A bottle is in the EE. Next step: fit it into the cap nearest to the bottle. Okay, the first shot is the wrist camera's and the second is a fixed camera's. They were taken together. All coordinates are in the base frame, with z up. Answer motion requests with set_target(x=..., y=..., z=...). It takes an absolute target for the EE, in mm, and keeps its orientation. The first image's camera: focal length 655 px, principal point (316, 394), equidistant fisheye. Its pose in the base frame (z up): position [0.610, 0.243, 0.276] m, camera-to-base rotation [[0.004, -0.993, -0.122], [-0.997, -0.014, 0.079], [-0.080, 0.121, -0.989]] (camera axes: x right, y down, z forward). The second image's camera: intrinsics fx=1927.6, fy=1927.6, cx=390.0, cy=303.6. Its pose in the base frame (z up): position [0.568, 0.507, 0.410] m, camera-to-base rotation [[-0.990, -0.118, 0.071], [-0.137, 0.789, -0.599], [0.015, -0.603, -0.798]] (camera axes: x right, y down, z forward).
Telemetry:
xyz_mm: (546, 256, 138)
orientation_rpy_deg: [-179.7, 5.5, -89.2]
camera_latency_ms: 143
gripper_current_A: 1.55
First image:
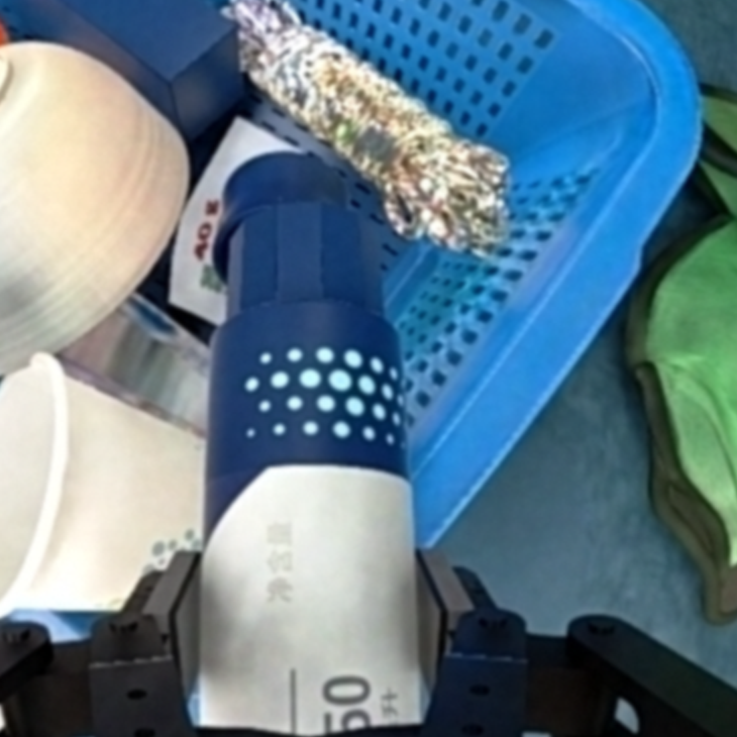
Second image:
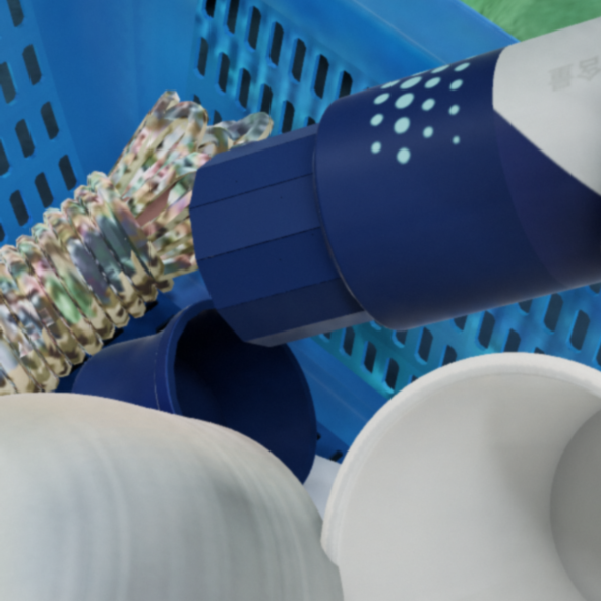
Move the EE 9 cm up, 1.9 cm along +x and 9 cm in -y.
set_target(x=565, y=166, z=228)
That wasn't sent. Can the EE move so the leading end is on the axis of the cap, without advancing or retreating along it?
set_target(x=527, y=267, z=117)
